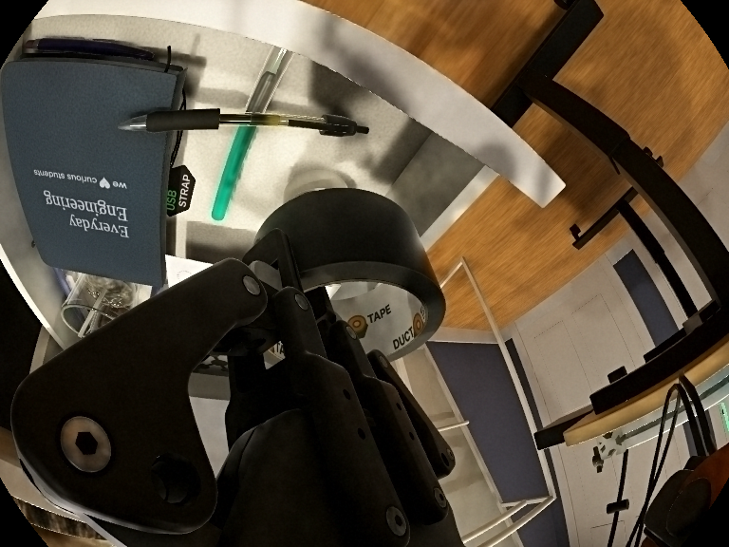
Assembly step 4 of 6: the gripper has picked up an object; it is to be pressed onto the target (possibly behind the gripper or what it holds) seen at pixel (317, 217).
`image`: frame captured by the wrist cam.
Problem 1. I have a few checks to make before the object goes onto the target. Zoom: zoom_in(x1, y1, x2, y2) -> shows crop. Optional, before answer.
zoom_in(200, 80, 440, 320)
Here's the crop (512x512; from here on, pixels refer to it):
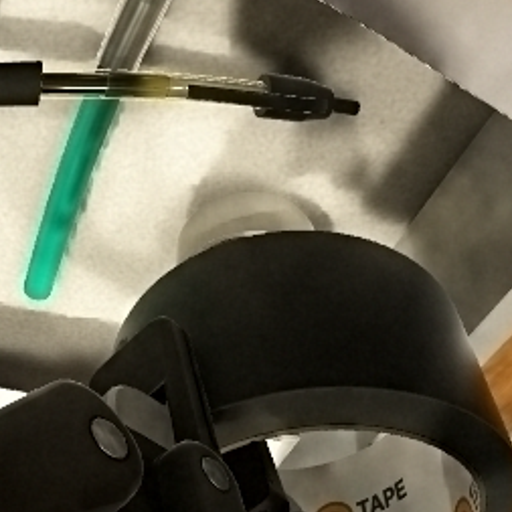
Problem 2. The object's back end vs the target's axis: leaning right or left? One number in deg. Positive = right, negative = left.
-1
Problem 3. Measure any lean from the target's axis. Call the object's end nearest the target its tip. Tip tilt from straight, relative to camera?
4° away from the camera.
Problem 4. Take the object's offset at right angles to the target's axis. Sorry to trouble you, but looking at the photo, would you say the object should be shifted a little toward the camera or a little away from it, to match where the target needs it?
away
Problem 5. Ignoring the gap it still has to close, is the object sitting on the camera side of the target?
Yes
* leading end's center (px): (290, 383)
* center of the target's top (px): (250, 293)
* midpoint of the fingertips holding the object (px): (167, 376)
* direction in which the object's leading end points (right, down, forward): [-0.15, -0.75, 0.64]
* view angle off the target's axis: 42 degrees
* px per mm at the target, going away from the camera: 2.3
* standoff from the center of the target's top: 41 mm
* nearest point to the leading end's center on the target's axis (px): (259, 393)
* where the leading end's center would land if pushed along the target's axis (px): (277, 283)
